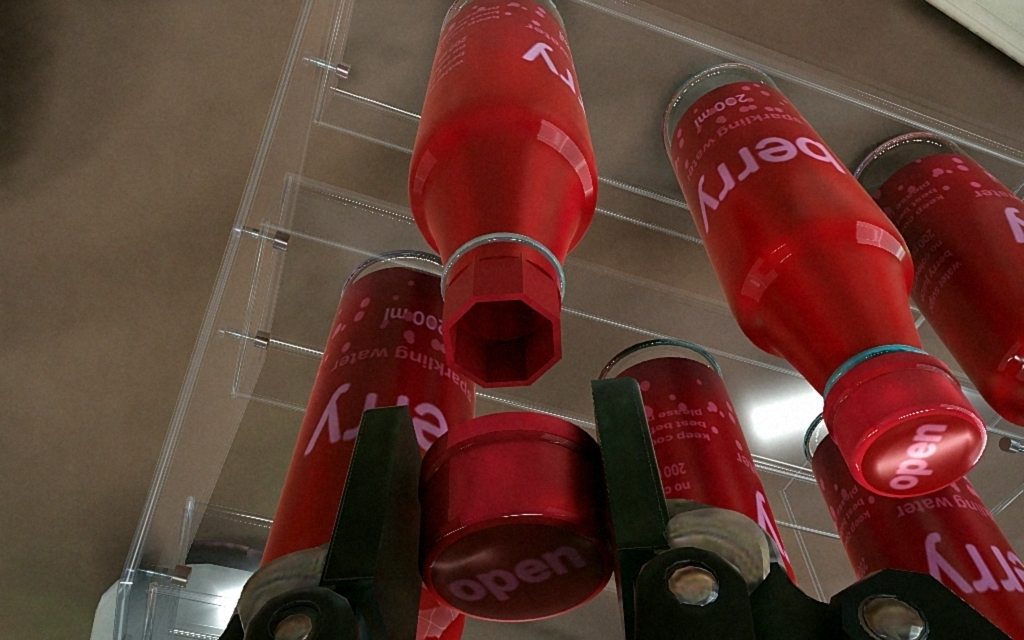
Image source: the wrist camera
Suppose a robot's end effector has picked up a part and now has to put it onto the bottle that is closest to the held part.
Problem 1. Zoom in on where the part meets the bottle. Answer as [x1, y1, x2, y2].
[270, 240, 670, 640]
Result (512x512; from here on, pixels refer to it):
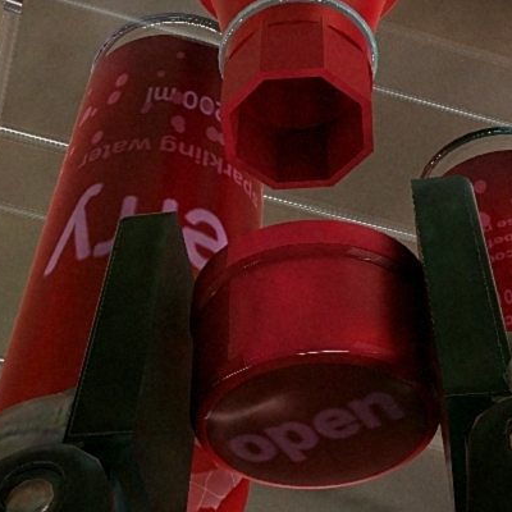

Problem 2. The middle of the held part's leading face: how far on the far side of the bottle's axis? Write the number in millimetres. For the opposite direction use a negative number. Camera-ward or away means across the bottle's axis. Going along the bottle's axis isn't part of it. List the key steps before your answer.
Leading end at (311, 301), bottle at (297, 131)
Gap along the axis ≈ 33.3 mm
Pushed straight on, it lands at (309, 133)
Its miss has a component of 2.0 px away from the camera
Scale that way ≈ 5.28 px/mm
Offset = 2.0 / 5.28 = 0.4 mm
=> 0.4

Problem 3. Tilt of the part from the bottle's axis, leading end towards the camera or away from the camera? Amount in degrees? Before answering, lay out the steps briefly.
If it were straight, the part would be seen about 48° from end-on
It's seen about 52° from end-on
Its rear end leans 52 - 48 = 4° away from the camera, so its leading end points towards the camera
=> 4° towards

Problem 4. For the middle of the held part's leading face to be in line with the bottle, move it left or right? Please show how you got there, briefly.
Leading end at (311, 301), bottle at (297, 131)
Gap along the axis ≈ 33.3 mm
Pushed straight on, it lands at (309, 133)
Its miss has a component of 11.9 px right
Scale that way ≈ 6.69 px/mm
Offset = 11.9 / 6.69 = 1.8 mm
=> left

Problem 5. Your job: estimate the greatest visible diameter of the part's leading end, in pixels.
239

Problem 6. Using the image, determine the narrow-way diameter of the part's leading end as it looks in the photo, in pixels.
152

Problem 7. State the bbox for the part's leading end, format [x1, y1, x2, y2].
[192, 219, 430, 371]

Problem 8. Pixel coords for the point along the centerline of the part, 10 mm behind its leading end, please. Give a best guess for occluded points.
(315, 371)

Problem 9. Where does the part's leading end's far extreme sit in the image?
(310, 372)

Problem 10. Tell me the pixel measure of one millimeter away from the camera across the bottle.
5.3

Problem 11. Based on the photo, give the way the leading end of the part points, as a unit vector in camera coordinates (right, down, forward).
[-0.04, -0.64, 0.76]
